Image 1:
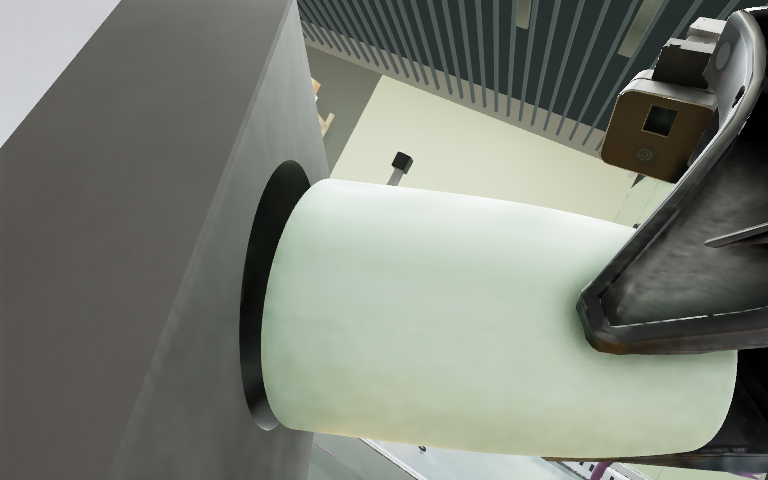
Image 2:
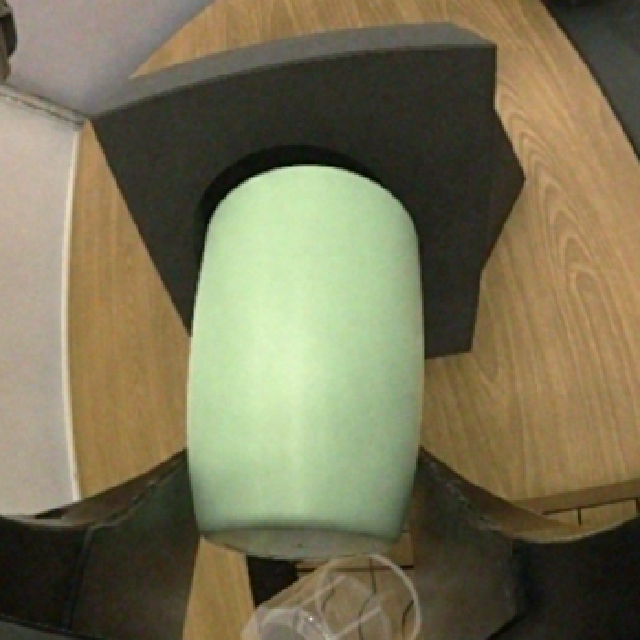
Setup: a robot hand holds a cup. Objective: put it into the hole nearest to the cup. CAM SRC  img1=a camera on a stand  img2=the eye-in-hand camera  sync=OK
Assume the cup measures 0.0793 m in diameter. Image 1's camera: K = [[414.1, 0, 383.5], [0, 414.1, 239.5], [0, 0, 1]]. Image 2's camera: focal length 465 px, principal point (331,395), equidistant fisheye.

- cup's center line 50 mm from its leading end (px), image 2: (305,367)
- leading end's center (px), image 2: (311,253)
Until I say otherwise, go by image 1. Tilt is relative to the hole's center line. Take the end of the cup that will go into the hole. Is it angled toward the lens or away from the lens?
Away from the lens
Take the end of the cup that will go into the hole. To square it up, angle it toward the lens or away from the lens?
Toward the lens
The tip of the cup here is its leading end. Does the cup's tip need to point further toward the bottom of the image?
Yes
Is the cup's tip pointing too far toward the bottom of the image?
No
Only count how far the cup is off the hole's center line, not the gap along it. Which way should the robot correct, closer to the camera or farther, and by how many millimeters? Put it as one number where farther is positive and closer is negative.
-5.2 mm
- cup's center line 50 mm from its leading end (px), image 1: (477,318)
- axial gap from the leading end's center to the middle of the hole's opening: 9.5 mm
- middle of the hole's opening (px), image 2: (295,242)
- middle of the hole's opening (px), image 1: (290,289)
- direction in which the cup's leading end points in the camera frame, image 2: [0.01, -0.88, 0.48]
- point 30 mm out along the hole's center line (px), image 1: (384,294)
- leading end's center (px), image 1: (322,298)
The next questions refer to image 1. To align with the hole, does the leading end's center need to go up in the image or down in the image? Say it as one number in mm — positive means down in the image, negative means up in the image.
-2.5
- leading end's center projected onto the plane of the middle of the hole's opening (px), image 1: (294,297)
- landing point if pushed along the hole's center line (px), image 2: (309,239)
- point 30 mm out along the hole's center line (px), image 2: (299,291)
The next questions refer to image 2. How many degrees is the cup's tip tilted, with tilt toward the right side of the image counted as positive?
7°
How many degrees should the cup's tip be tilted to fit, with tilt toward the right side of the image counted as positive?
-7°
